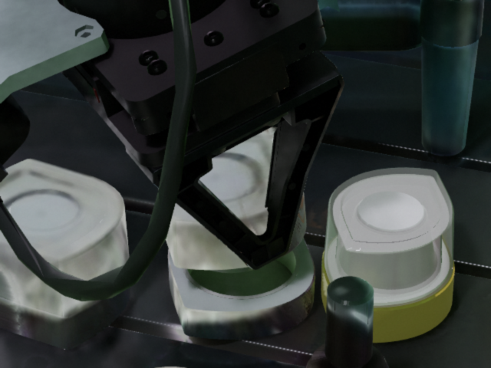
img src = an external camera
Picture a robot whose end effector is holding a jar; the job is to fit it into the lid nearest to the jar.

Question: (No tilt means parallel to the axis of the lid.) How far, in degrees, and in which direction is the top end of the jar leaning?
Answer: 3° to the left
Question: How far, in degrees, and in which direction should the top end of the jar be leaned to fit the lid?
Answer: 3° to the right
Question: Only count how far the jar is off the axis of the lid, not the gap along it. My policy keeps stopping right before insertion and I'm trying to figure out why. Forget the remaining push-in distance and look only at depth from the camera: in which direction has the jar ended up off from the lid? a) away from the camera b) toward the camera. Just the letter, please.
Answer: a
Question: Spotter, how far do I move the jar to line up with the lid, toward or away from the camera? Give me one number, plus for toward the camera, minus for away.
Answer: +3.8 mm
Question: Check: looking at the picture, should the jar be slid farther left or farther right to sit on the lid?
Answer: Farther right
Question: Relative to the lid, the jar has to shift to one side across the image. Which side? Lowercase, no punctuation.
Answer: right
